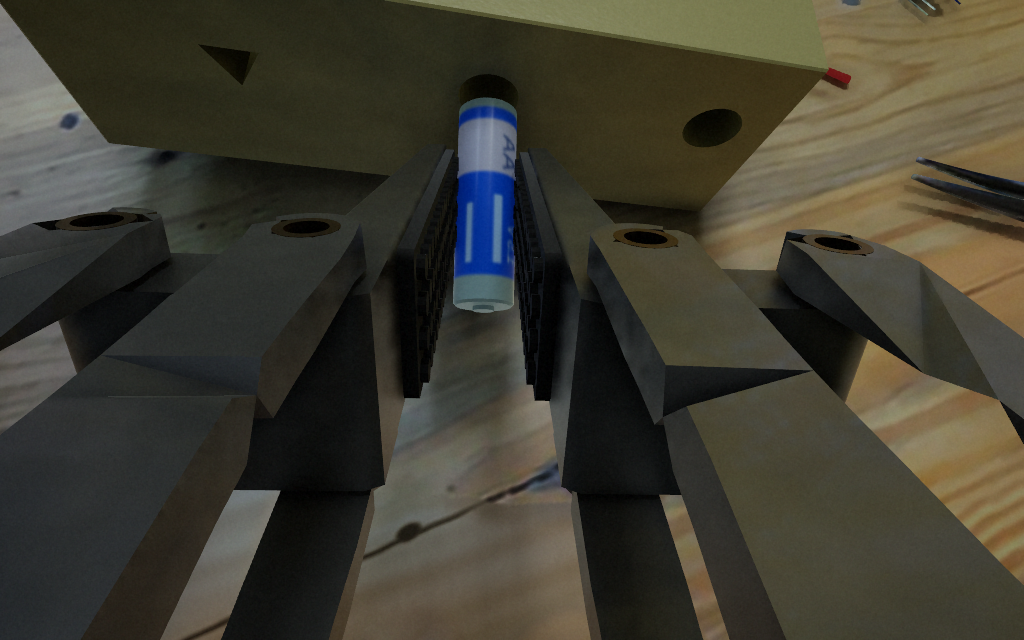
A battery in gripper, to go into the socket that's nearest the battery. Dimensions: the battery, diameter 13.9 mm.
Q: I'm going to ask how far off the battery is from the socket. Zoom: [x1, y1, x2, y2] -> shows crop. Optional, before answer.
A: [290, 0, 630, 340]
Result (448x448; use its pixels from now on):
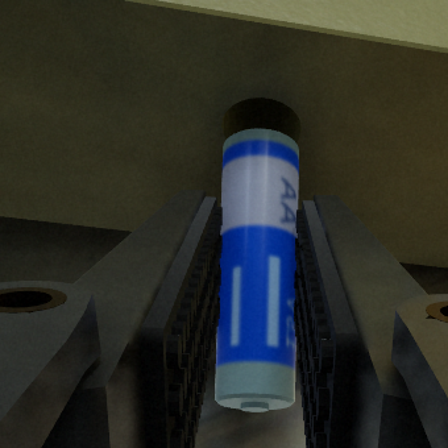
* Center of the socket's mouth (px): [261, 128]
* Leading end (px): [261, 147]
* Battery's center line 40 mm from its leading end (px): [255, 359]
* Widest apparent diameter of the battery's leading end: 76 px
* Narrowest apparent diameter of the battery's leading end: 39 px
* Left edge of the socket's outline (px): [221, 125]
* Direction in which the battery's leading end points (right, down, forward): [0.02, -0.99, 0.15]
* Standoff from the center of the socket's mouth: 4.0 mm
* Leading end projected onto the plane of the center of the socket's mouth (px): [261, 130]
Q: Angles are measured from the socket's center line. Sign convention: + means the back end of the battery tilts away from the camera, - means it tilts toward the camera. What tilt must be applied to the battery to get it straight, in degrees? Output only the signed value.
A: -12.5
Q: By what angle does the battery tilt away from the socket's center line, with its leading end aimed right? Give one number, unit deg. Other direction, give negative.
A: -0.9
